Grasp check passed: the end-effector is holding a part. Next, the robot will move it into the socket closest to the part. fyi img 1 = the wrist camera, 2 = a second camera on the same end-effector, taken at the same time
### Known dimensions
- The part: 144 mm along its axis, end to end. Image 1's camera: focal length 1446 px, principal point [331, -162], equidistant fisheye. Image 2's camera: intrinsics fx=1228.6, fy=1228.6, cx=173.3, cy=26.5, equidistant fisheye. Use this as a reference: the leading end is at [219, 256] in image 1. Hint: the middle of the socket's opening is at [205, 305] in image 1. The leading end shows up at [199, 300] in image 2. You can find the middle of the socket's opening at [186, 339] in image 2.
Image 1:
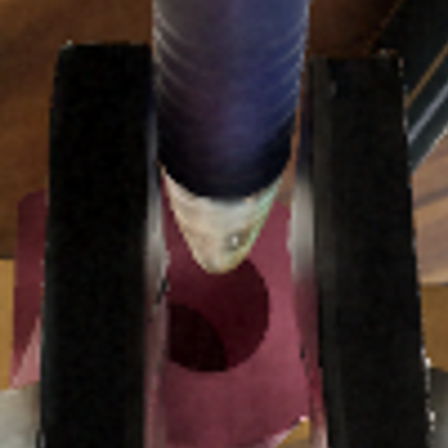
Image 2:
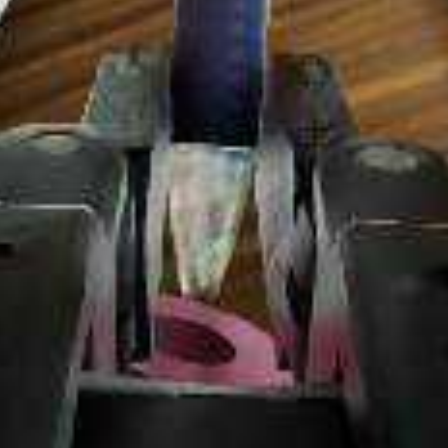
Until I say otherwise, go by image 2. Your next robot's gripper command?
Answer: Swing the part's rear end 13° right and 5° to the near side, pivoting on its leading end. Move the part 3.4 mm to the near side. Then push it straight in.
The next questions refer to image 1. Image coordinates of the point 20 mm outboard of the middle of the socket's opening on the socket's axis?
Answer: [263, 219]
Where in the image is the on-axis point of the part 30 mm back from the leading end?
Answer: [228, 58]
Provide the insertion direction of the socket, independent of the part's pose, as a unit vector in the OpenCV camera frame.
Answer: [-0.30, 0.61, 0.73]
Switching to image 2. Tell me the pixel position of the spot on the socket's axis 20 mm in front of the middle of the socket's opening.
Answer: [237, 180]
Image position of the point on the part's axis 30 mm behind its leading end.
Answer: [218, 44]
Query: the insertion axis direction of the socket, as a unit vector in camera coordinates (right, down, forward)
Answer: [-0.28, 0.95, 0.13]
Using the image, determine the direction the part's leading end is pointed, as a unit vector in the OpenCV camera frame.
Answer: [-0.07, 1.00, 0.02]
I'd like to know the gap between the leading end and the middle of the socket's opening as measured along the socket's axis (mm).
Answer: 4.0 mm
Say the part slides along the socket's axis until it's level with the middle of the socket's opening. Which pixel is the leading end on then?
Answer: [189, 329]
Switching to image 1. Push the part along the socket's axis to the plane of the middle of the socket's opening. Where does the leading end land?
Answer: [209, 272]
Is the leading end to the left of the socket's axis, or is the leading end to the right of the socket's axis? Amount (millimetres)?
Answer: right, 0.2 mm
